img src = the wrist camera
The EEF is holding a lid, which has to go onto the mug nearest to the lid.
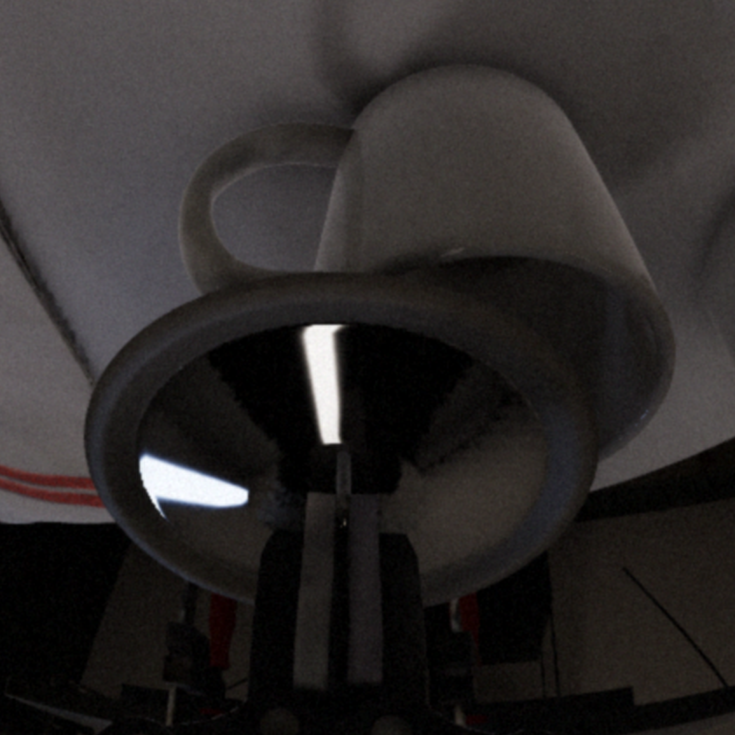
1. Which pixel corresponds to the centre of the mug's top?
(489, 401)
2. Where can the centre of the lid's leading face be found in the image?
(341, 490)
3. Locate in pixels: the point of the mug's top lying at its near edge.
(510, 238)
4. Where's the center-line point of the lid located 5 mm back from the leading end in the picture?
(340, 510)
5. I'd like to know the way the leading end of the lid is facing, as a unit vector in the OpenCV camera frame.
[-0.05, -0.62, 0.78]
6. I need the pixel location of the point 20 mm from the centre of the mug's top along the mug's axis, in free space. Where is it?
(496, 481)
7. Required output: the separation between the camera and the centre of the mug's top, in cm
12.3 cm
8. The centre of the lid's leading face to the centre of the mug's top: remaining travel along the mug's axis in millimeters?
20.6 mm
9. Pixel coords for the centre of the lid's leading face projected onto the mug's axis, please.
(497, 484)
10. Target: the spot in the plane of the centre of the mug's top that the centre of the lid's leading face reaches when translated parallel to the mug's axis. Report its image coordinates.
(349, 407)
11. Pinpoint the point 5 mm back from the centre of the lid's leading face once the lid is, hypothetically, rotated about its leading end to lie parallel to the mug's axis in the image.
(338, 512)
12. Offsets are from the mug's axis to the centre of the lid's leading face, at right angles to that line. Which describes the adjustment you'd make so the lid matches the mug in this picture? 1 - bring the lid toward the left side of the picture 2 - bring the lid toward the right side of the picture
2
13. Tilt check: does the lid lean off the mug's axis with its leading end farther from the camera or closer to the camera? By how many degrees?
Farther, 7 degrees
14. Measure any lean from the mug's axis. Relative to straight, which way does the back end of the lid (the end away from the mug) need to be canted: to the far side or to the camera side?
Far side
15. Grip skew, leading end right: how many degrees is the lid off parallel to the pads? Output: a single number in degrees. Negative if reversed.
-1
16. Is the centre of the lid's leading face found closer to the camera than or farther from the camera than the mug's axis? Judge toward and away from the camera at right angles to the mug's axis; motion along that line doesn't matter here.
Farther
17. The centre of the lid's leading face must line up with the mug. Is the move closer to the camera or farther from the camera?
Closer
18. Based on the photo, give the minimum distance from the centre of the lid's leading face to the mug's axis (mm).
30.0 mm
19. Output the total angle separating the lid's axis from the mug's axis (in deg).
9 degrees
